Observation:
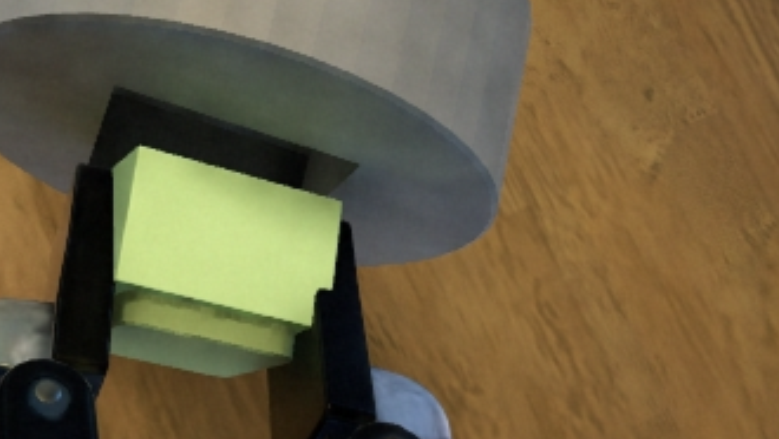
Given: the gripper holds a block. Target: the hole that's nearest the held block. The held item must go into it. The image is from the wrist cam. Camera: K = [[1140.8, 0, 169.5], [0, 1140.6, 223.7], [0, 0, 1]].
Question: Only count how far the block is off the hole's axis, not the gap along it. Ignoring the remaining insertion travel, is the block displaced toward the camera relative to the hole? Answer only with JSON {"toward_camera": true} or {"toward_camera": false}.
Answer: {"toward_camera": true}

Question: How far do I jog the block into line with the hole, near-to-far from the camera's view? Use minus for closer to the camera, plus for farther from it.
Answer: +2 mm

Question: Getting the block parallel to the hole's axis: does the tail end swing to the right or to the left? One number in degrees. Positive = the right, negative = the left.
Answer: -6

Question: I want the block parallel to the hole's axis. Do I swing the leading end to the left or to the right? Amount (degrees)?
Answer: Right, 6 deg

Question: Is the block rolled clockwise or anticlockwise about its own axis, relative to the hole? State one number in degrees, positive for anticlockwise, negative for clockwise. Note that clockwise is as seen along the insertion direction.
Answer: -11

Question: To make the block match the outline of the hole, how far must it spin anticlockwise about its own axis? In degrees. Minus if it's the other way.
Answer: 11

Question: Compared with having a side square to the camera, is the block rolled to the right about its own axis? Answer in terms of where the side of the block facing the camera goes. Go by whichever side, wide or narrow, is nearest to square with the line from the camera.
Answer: Yes

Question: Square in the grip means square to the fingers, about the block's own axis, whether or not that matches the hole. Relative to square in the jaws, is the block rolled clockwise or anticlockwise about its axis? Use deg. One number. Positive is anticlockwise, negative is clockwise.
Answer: -8

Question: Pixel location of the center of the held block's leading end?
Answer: (202, 200)

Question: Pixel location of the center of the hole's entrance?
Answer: (212, 165)

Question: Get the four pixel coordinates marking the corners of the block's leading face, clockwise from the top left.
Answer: (74, 199), (139, 144), (343, 201), (252, 244)

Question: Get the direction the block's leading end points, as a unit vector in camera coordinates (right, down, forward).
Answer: [0.15, -0.95, 0.28]

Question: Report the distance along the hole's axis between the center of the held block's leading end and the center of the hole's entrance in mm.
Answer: 7 mm

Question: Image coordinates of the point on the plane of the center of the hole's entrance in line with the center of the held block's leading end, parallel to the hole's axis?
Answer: (213, 159)

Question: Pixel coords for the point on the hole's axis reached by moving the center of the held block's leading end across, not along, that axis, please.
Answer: (201, 205)

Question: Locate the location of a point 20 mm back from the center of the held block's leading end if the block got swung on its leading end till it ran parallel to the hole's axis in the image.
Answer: (168, 323)
